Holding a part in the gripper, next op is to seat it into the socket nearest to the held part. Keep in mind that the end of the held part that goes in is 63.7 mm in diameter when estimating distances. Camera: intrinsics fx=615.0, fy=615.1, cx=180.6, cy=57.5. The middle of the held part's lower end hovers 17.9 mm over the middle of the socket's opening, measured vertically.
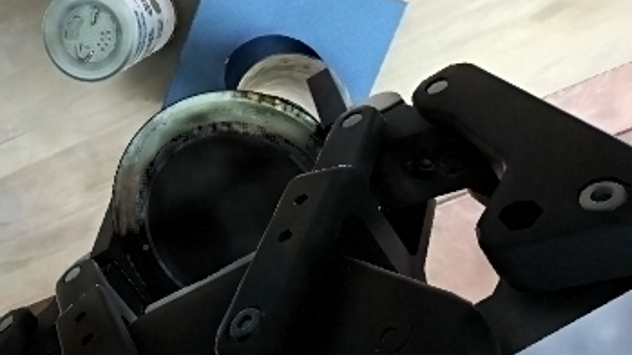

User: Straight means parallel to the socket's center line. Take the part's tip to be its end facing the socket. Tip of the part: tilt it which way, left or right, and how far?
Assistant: 4.2° to the left
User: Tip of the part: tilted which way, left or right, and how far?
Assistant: 4.2° to the right
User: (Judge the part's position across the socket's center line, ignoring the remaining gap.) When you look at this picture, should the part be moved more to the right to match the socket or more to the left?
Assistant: left
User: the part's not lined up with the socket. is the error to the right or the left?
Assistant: to the right
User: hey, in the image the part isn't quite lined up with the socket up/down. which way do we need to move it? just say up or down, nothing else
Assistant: up
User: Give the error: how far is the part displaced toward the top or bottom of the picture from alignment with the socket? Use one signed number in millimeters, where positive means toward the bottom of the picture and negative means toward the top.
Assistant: +7 mm
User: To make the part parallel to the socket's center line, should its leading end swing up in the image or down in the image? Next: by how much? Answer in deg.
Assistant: Up, 4.1°
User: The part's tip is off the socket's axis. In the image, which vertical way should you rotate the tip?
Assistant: Up
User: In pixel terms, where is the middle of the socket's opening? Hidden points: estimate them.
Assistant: (274, 89)
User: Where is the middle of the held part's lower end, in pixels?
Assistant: (291, 109)
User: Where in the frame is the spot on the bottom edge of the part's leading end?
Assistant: (289, 166)
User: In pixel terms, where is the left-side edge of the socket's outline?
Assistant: (218, 87)
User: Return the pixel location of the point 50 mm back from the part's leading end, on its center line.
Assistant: (284, 124)
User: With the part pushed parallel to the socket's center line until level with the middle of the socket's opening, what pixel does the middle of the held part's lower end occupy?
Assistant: (290, 102)
